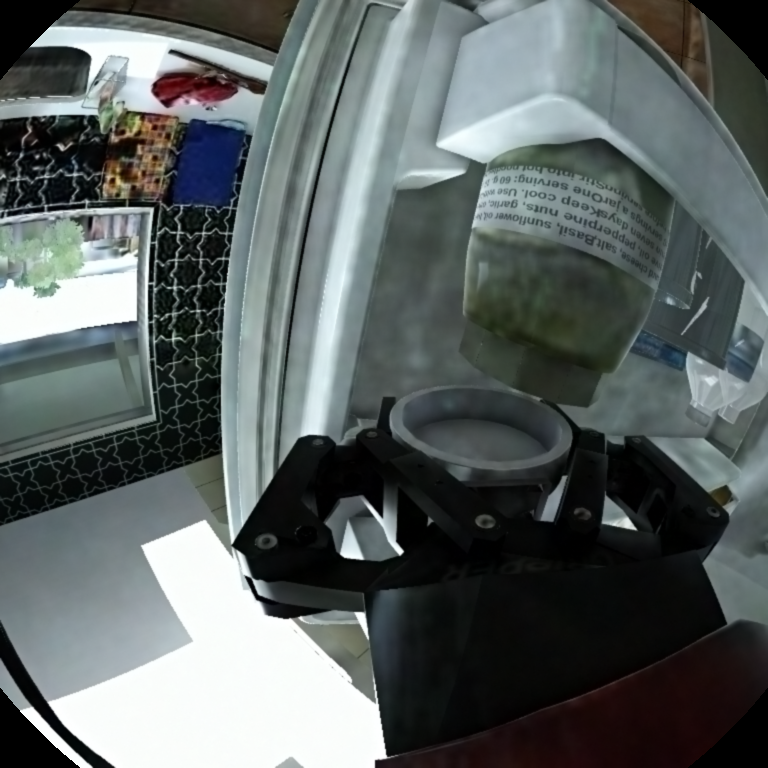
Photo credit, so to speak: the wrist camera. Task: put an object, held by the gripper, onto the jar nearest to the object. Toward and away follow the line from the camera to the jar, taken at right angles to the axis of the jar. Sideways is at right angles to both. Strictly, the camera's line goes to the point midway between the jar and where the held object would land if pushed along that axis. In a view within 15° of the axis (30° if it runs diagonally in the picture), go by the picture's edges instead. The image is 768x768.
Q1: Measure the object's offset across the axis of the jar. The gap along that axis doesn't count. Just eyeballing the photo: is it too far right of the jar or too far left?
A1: It's too far left.

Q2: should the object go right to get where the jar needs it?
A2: yes

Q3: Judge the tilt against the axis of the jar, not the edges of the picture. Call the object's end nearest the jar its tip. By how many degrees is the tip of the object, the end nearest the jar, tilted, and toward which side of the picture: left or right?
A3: 12° to the left

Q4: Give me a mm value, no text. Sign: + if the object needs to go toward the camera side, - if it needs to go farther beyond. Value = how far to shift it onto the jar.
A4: -26.6
